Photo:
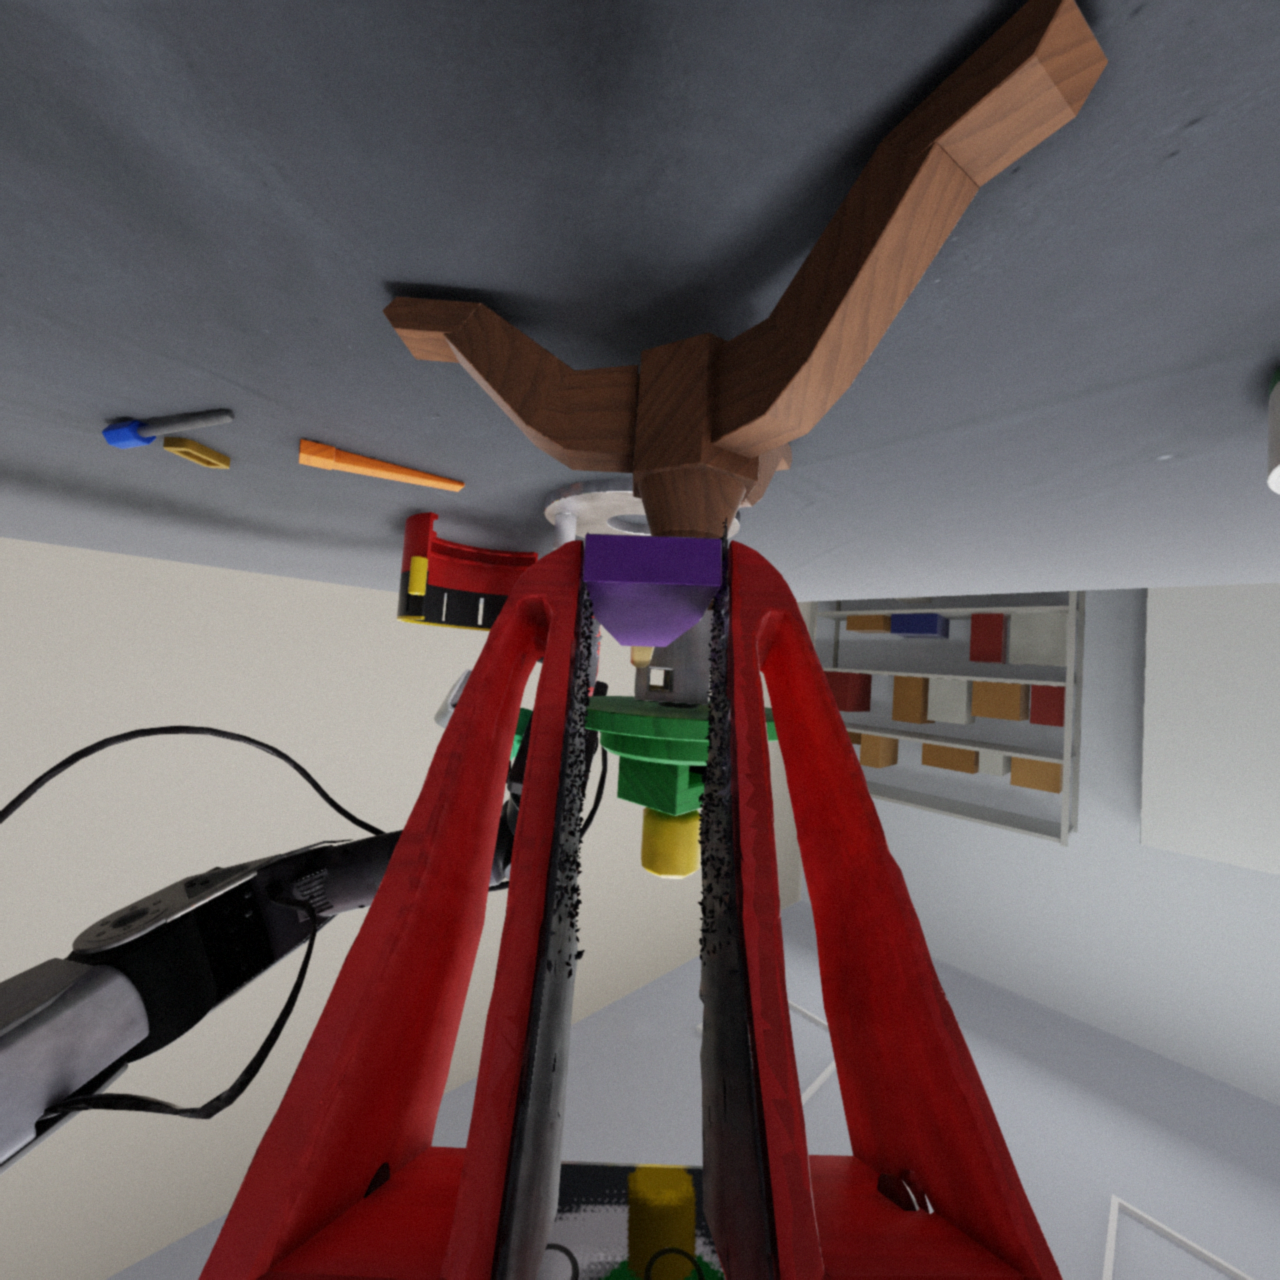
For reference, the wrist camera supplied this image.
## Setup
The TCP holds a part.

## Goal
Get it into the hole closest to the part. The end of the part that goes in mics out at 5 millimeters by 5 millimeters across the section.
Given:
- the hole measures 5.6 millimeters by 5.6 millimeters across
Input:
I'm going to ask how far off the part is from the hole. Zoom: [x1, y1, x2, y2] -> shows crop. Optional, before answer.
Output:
[620, 600, 730, 710]
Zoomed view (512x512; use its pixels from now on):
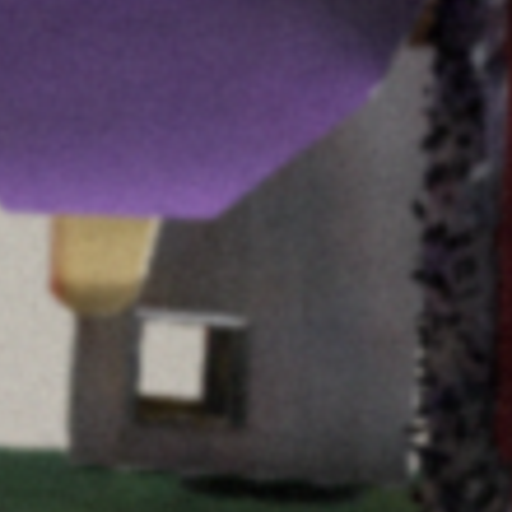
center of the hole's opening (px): (187, 372)
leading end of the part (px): (94, 272)
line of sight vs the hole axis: 4°
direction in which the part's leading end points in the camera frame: [-0.02, 0.19, 0.98]
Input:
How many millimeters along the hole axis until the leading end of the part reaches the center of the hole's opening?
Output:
Hard to tell when looking along the axis: about 0 to 14 mm. A look from the side would help.
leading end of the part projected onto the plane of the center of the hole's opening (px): (93, 273)
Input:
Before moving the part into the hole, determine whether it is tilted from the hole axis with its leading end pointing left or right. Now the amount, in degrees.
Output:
0°
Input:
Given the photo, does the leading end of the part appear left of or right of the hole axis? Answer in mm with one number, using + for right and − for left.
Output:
-5
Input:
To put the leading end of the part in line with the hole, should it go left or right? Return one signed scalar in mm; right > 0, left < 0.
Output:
5
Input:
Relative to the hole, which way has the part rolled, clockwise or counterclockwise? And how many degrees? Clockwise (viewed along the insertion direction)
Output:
counterclockwise, 2°
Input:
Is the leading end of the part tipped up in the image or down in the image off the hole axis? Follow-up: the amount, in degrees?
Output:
down, 9°
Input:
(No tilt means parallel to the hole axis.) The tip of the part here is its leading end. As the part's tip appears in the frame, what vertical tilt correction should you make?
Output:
Tip tilted up
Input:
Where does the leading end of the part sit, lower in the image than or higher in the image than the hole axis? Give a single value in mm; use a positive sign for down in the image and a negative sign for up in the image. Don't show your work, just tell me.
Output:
-6
